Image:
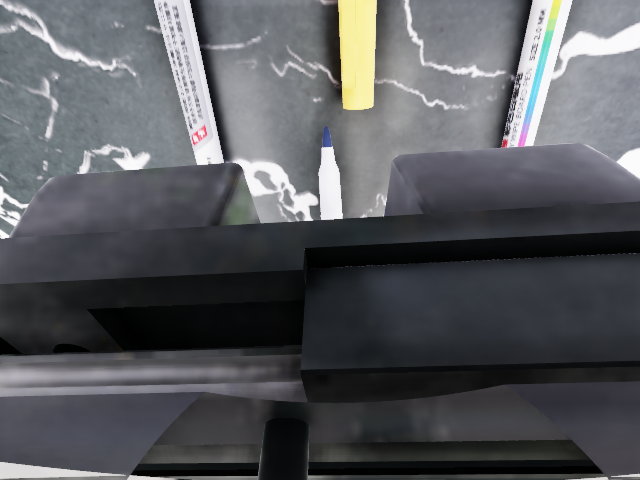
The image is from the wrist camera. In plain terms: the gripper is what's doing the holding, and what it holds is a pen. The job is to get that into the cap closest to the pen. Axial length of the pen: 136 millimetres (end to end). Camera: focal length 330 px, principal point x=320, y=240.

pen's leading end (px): x=326, y=126
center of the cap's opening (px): x=358, y=106
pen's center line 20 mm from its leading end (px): x=329, y=180
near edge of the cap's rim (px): x=358, y=109
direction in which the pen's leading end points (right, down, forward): [-0.07, -0.95, -0.31]
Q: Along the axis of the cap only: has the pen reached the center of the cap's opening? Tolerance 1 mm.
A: no
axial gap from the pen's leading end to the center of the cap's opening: 5.8 mm
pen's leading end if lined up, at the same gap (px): x=358, y=123
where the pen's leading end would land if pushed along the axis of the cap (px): x=325, y=109
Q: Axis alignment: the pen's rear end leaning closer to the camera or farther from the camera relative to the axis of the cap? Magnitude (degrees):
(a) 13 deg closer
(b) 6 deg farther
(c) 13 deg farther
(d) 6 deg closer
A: a
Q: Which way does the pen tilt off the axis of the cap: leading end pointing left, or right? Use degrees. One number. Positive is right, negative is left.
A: -1
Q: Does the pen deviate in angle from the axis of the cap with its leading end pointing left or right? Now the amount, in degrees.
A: 1 deg left
